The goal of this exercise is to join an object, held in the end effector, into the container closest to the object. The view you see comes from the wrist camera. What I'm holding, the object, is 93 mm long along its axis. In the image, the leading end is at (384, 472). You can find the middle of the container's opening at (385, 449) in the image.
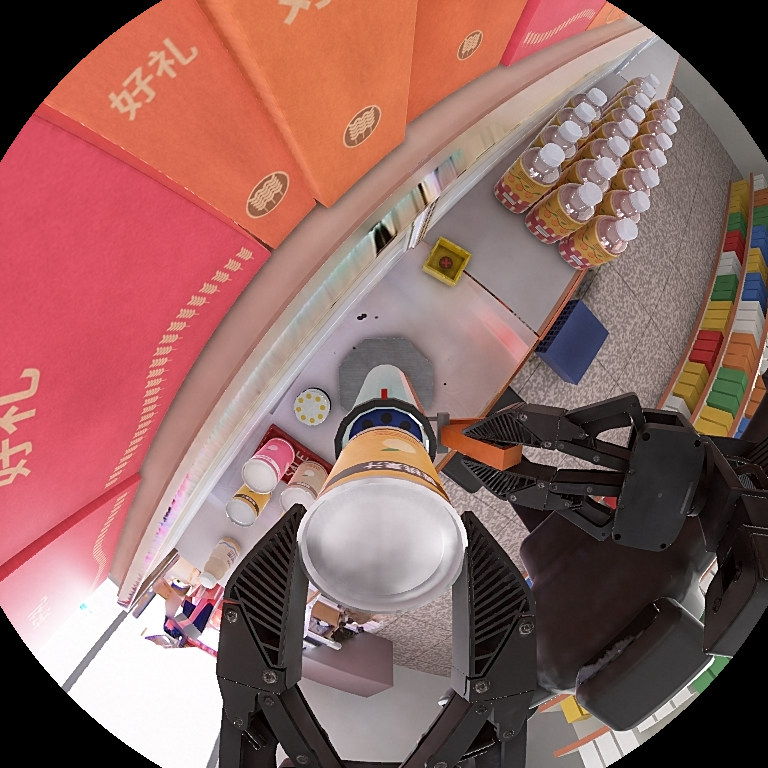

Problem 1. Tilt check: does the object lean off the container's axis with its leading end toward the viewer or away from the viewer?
away

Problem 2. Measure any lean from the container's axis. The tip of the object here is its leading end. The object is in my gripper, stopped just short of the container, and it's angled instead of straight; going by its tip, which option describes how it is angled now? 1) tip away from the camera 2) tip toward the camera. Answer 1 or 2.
1

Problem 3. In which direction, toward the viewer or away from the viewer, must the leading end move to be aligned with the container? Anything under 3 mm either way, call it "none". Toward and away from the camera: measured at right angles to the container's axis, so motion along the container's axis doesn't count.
none
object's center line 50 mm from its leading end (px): (383, 506)
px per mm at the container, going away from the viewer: 1.2
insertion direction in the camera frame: [0.01, -0.17, 0.99]
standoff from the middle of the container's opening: 39.7 mm
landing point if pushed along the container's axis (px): (384, 449)
